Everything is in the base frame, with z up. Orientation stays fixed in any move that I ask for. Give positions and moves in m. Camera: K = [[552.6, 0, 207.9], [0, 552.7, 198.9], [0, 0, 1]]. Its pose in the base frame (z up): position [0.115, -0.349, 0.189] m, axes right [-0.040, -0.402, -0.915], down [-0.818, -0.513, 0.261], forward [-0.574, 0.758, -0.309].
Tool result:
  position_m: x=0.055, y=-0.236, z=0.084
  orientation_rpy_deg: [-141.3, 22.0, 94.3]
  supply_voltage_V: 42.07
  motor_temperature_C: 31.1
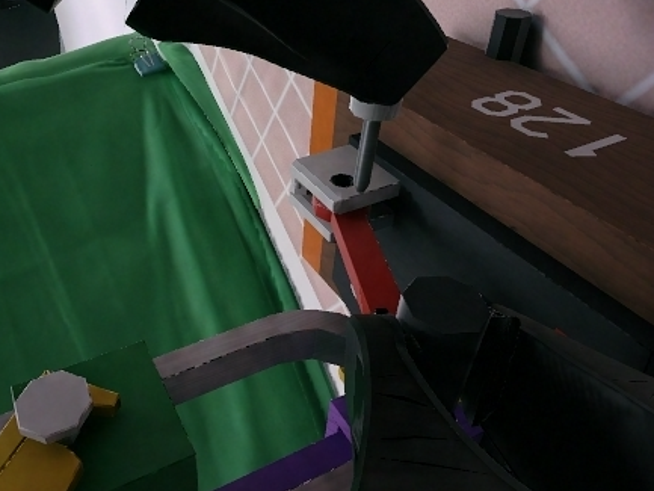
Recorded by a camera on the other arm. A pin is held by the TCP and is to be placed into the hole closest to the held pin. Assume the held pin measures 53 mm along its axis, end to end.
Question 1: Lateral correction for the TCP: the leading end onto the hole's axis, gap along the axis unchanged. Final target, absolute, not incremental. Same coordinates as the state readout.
x=0.055, y=-0.227, z=0.084
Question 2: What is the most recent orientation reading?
[-141.3, 22.0, 94.3]
